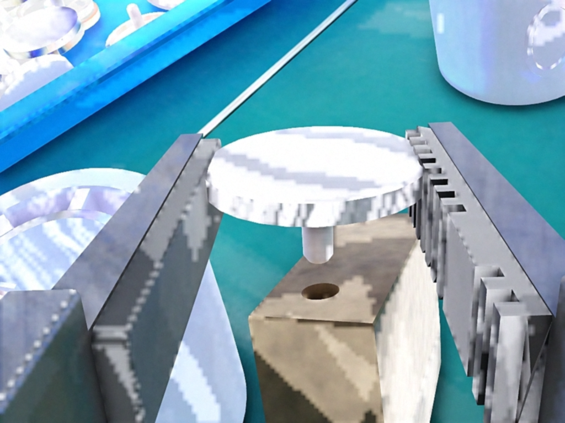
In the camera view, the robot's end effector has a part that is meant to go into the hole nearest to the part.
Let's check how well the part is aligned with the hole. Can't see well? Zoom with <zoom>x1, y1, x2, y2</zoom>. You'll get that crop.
<zoom>220, 130, 440, 350</zoom>
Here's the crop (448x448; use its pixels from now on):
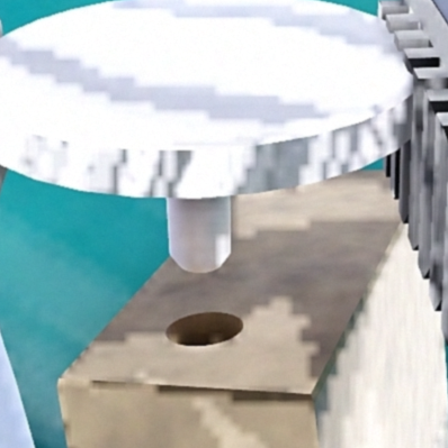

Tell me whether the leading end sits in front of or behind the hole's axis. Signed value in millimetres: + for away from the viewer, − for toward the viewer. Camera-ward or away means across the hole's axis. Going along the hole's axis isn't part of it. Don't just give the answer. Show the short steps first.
Leading end at (200, 262), hole at (204, 328)
Gap along the axis ≈ 4.6 mm
Pushed straight in, it lands at (207, 318)
Its miss has a component of 10.1 px away from the viewer
Scale that way ≈ 5.49 px/mm
Offset = 10.1 / 5.49 = 1.8 mm
Answer: 1.8

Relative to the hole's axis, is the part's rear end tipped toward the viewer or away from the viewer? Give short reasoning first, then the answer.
Leading end at (200, 262)
10 mm back along its center line: (196, 140)
If it were straight, that would be at (183, 136)
The difference has a component of 4.3 px toward the viewer
At about 3.79 px/mm, that's 4.3 / 3.79 = 1.1 mm
Its rear end leans asin(1.1 / 10) = 6° that way, so its leading end points away from the viewer
Answer: toward

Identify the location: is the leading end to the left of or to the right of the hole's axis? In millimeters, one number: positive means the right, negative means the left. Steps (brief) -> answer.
Leading end at (200, 262), hole at (204, 328)
Gap along the axis ≈ 4.6 mm
Pushed straight in, it lands at (207, 318)
Its miss has a component of 4.8 px to the right
Scale that way ≈ 13.22 px/mm
Offset = 4.8 / 13.22 = 0.4 mm
Answer: 0.4

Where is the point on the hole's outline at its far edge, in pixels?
(202, 312)

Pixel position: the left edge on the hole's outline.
(165, 333)
